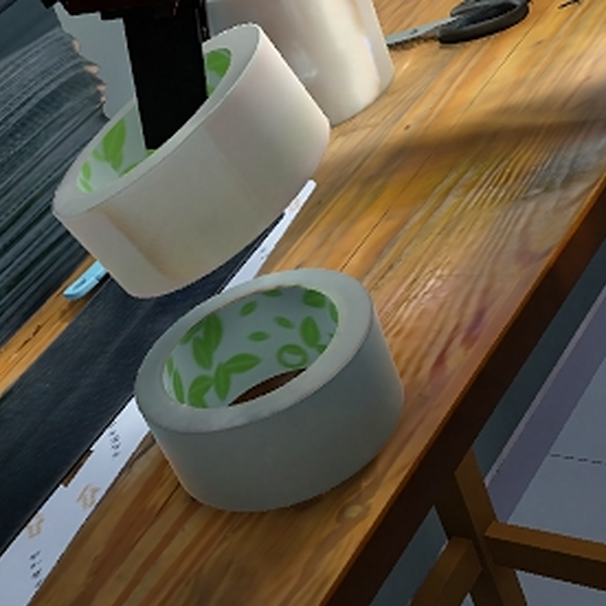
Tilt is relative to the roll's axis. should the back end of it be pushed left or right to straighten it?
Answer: right
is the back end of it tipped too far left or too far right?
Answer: left
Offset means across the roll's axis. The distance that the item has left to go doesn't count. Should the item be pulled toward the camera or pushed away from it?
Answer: pulled
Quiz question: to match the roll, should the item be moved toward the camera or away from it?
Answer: Toward it
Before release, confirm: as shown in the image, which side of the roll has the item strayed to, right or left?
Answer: Right
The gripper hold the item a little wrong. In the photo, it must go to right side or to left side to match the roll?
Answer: Left side
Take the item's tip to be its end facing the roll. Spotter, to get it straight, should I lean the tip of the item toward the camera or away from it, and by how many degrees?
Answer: Away from the camera, 4°
